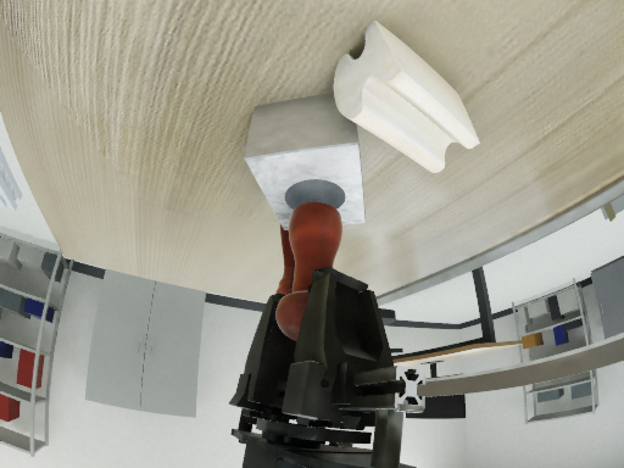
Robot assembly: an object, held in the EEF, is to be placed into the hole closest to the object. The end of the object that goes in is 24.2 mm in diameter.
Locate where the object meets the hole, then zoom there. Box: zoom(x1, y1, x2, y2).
zoom(240, 170, 390, 320)
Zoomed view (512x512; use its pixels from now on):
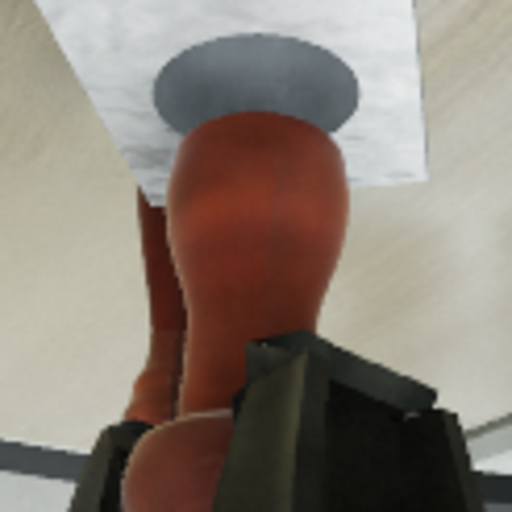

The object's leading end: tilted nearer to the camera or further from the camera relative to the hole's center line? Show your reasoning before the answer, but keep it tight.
If it were straight, the object would be seen about 59° from end-on
It's seen about 54° from end-on
Its tail end leans 59 - 54 = 5° nearer to the camera, so its leading end points further from the camera
So: further

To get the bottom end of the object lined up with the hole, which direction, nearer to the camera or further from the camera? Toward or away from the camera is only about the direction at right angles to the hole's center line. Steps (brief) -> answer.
Leading end at x=259, y=161, hole at x=256, y=97
Gap along the axis ≈ 4.2 mm
Pushed straight in, it lands at x=259, y=135
Its miss has a component of 37.9 px further from the camera
Scale that way ≈ 4.12 px/mm
Offset = 37.9 / 4.12 = 9.2 mm
So: nearer
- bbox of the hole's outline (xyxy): [152, 33, 359, 152]
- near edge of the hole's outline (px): x=255, y=33
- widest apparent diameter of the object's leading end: 172 px
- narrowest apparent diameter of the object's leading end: 100 px
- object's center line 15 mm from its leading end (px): x=255, y=255
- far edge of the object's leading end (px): x=259, y=208
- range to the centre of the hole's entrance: 13.3 cm
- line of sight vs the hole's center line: 55 deg
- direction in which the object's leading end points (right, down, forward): [0.04, -0.84, 0.54]
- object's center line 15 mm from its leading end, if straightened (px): x=260, y=260
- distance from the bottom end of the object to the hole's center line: 9.2 mm
